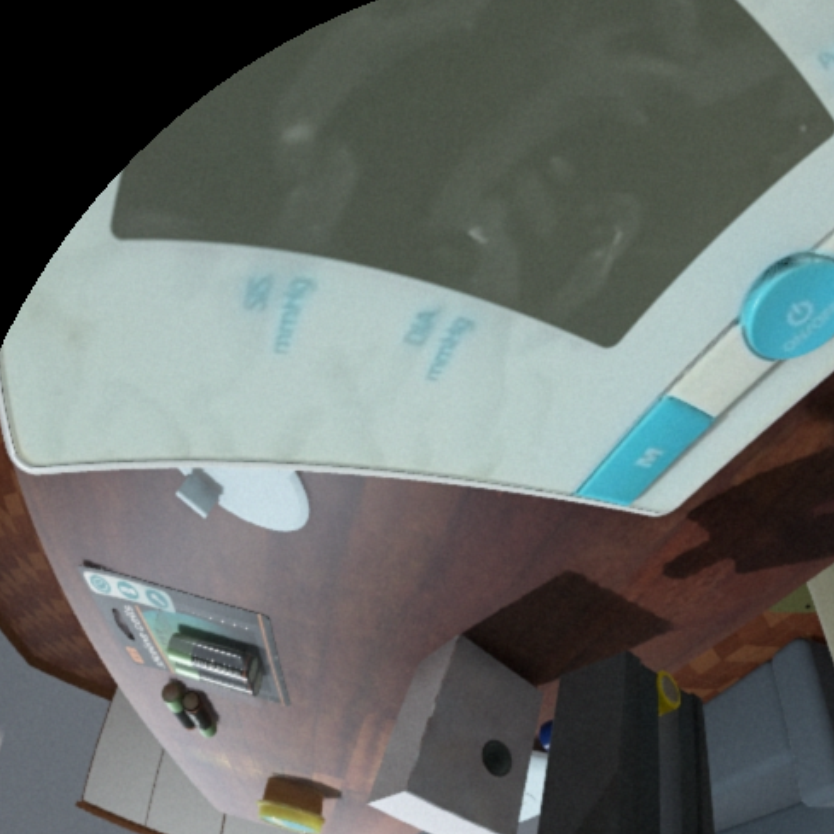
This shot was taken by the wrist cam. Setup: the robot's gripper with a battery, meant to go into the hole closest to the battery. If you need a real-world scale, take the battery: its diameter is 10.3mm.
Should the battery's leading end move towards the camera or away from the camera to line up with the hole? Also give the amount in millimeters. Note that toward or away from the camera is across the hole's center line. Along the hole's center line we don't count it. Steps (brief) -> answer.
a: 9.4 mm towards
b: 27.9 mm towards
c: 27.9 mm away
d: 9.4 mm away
Leading end at (547,739), hole at (497,758)
Gap along the axis ≈ 36.3 mm
Pushed straight in, it lands at (478,764)
Its miss has a component of 19.9 px towards the camera
Scale that way ≈ 2.12 px/mm
Offset = 19.9 / 2.12 = 9.4 mm
Final answer: d
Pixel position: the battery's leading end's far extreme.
(557,735)
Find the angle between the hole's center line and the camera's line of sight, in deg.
40°
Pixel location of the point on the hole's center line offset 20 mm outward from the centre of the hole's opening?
(532,745)
